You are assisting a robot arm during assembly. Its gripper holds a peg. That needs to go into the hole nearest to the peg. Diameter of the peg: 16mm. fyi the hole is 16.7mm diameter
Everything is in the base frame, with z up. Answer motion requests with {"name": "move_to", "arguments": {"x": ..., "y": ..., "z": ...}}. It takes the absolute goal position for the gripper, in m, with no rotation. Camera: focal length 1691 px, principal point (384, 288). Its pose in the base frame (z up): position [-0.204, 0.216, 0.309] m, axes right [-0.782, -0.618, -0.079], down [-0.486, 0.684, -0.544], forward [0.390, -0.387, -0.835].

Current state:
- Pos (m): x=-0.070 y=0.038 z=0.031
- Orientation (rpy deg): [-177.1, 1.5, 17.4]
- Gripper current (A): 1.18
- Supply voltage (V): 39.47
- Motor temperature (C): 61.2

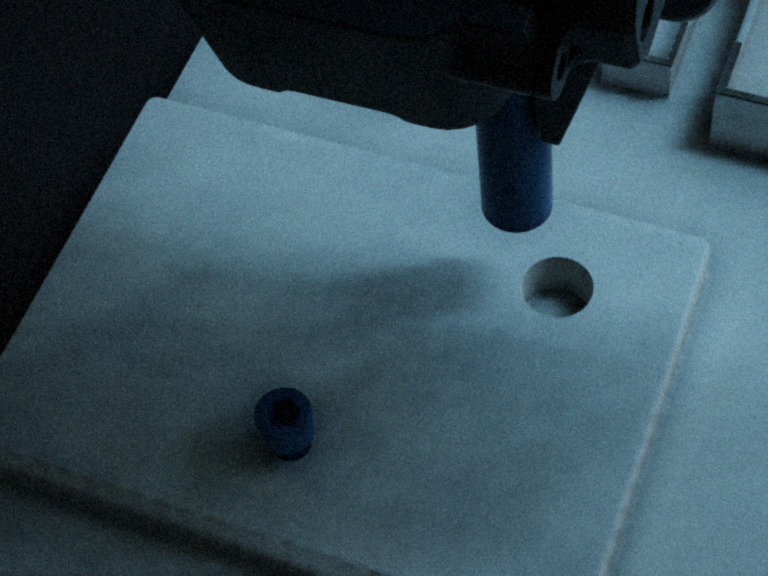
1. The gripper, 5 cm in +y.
{"name": "move_to", "arguments": {"x": -0.070, "y": 0.088, "z": 0.031}}
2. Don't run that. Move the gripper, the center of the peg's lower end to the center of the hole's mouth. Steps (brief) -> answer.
Now at x=-0.070 y=0.038 z=0.031
Move by x=-0.010 y=-0.001 z=-0.026
x: -0.070 - 0.010 = -0.080
y: 0.038 - 0.001 = 0.037
z: 0.031 - 0.026 = 0.005
Answer: {"name": "move_to", "arguments": {"x": -0.080, "y": 0.037, "z": 0.005}}
